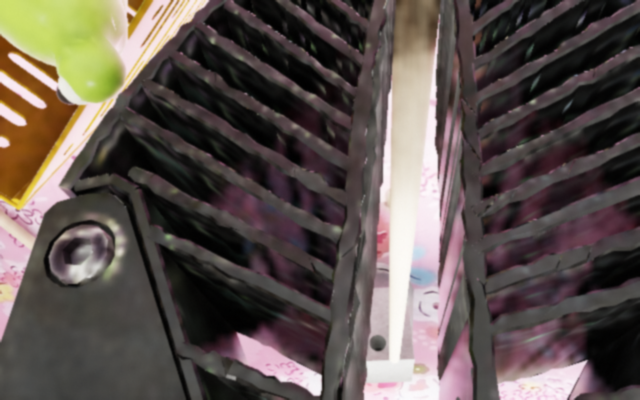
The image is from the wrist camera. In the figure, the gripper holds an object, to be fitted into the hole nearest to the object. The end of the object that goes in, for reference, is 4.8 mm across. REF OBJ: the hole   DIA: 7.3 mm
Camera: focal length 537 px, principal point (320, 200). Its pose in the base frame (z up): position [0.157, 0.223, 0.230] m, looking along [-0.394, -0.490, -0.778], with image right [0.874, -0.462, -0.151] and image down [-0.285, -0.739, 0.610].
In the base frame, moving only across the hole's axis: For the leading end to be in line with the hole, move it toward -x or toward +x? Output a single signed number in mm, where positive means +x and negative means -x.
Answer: -5.9
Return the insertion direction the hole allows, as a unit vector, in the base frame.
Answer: [-0.38, -0.85, -0.36]
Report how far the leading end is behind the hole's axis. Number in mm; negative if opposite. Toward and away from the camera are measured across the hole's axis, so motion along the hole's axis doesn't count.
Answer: -7.9
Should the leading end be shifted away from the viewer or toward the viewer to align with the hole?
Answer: away
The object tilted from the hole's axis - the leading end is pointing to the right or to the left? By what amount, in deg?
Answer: 0.6 deg left
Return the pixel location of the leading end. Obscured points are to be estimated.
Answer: (394, 358)
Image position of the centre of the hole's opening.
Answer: (377, 343)
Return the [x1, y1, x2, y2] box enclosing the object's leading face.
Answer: [389, 353, 399, 364]
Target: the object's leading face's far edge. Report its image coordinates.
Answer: (394, 353)
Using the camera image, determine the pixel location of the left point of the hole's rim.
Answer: (369, 342)
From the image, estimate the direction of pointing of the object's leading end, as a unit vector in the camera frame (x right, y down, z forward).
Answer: [0.10, 0.52, 0.85]
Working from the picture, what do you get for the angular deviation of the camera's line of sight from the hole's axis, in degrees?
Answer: 16.5
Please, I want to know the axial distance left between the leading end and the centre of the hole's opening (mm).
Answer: 3.2
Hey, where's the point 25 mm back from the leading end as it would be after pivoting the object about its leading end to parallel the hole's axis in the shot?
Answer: (394, 341)
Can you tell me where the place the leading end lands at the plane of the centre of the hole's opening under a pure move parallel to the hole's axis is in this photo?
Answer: (394, 360)
